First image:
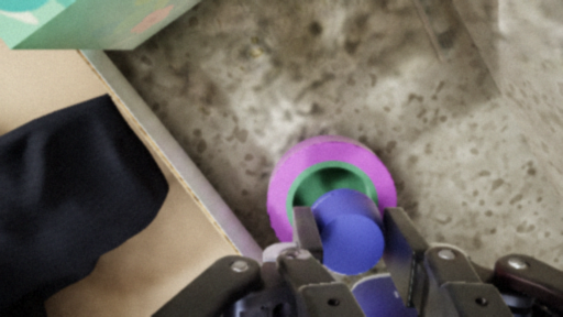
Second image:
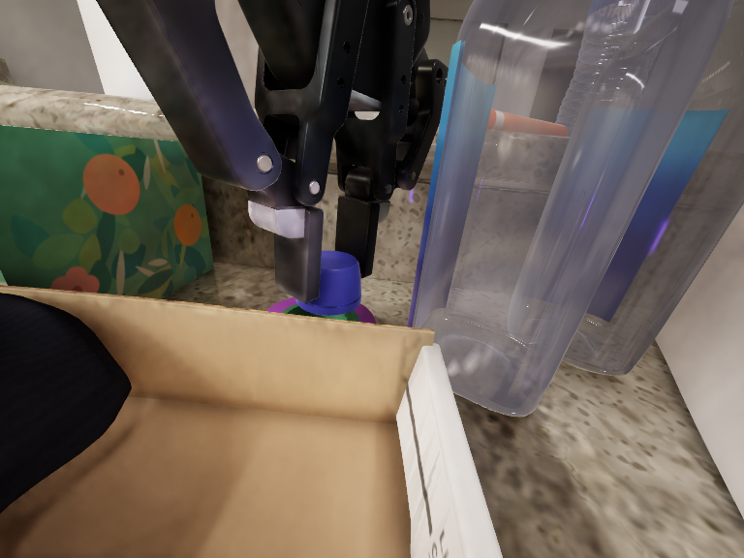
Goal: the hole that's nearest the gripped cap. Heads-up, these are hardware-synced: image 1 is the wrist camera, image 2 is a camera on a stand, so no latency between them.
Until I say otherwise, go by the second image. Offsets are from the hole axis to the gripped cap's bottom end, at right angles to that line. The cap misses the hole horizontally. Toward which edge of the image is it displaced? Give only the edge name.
right
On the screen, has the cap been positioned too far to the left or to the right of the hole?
It has been positioned too far to the right.
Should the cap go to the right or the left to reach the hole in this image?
The left
